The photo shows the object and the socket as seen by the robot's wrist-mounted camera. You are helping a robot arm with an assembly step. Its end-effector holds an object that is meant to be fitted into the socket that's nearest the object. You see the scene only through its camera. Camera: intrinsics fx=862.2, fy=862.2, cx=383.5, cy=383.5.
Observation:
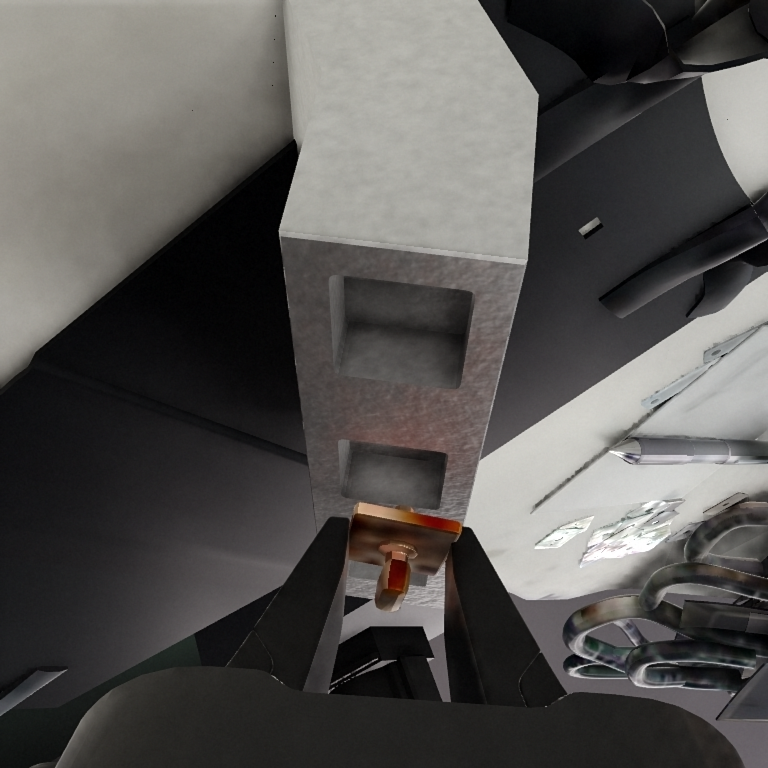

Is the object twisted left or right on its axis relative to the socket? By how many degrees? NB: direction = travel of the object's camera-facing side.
right, 7 degrees

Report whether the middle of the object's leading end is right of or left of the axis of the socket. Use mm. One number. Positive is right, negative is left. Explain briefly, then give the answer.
Leading end at (404, 509), socket at (391, 476)
Gap along the axis ≈ 6.3 mm
Pushed straight in, it lands at (408, 480)
Its miss has a component of 16.9 px right
Scale that way ≈ 4.98 px/mm
Offset = 16.9 / 4.98 = 3.4 mm
=> +3.4

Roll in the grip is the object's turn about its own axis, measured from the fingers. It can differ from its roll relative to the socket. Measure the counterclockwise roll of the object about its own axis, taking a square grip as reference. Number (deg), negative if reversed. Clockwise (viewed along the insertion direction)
-6

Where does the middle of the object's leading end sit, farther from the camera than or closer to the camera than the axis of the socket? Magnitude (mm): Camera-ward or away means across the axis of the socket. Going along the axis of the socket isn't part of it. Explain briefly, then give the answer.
Leading end at (404, 509), socket at (391, 476)
Gap along the axis ≈ 6.3 mm
Pushed straight in, it lands at (408, 480)
Its miss has a component of 1.2 px farther from the camera
Scale that way ≈ 2.22 px/mm
Offset = 1.2 / 2.22 = 0.5 mm
=> farther, 0.5 mm
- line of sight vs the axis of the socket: 64 degrees
